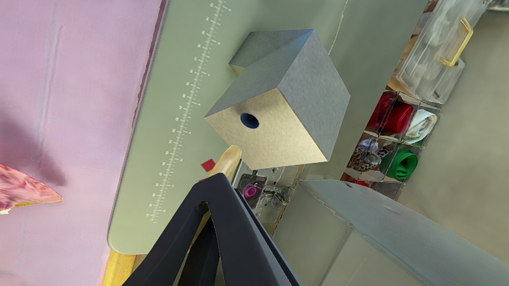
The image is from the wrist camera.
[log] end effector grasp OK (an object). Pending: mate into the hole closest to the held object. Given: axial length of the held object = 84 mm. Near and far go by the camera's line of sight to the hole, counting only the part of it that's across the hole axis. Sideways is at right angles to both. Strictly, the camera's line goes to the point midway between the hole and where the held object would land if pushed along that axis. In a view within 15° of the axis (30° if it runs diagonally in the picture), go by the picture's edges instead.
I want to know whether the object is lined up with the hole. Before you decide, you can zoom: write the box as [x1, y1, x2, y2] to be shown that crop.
[180, 90, 280, 190]
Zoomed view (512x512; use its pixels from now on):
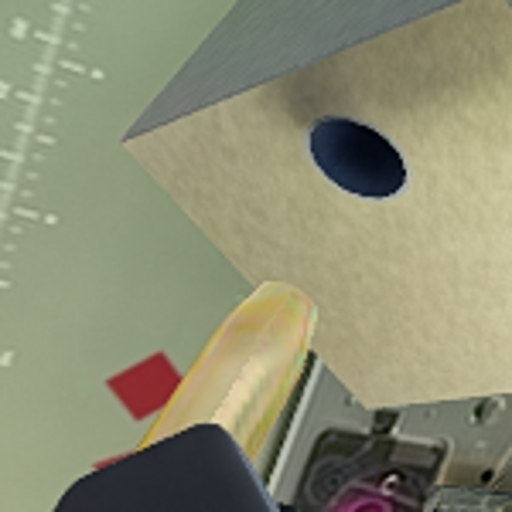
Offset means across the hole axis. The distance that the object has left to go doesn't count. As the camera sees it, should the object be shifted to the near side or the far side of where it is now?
the near side
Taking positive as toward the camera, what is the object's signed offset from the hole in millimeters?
-4.3 mm
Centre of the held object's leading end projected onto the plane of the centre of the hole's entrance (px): [359, 193]
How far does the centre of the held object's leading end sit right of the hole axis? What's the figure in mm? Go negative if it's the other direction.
2.0
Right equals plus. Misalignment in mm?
2.0 mm
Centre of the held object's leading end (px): [293, 295]
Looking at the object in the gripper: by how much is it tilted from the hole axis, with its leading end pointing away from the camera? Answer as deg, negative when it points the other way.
-3
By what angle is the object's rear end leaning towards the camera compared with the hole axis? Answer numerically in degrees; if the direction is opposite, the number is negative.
-3
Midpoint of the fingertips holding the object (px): [189, 495]
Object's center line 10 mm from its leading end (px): [242, 377]
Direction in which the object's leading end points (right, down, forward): [0.42, -0.74, 0.53]
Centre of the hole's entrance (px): [357, 159]
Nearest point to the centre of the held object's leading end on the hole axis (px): [288, 263]
